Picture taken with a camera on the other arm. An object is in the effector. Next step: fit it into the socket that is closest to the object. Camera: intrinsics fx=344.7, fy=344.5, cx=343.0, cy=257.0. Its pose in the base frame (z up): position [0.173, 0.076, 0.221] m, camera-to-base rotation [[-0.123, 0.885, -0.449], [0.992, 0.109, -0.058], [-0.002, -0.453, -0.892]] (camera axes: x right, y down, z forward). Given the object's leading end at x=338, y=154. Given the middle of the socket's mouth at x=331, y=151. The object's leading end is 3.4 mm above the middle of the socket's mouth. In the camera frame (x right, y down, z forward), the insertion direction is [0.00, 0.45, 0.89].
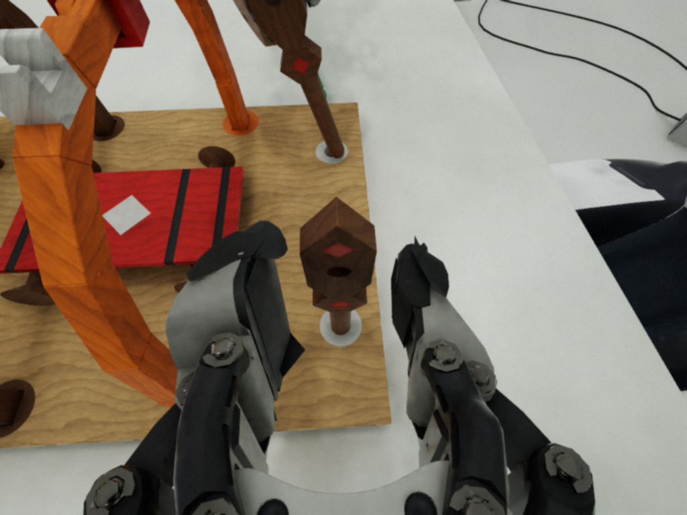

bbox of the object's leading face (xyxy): [332, 148, 344, 159]
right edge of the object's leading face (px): x=344, y=152
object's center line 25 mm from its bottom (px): x=328, y=128
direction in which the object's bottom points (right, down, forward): [0.26, 0.43, 0.86]
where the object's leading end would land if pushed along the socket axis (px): x=338, y=157
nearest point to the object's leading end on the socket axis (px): x=331, y=147

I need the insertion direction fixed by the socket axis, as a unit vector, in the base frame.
[0.00, 0.00, -1.00]

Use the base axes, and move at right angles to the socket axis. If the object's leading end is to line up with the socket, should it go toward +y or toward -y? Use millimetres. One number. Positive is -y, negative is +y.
6

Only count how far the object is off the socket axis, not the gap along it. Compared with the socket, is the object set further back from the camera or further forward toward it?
Further forward

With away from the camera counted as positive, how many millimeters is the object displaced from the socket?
-6 mm

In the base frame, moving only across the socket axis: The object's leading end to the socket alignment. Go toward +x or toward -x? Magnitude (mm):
5 mm -x

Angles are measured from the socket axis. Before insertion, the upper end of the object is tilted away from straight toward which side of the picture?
Left

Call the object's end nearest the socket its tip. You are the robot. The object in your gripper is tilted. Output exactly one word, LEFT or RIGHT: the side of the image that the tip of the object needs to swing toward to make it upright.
LEFT

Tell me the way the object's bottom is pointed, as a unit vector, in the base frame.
[-0.04, 0.26, -0.97]
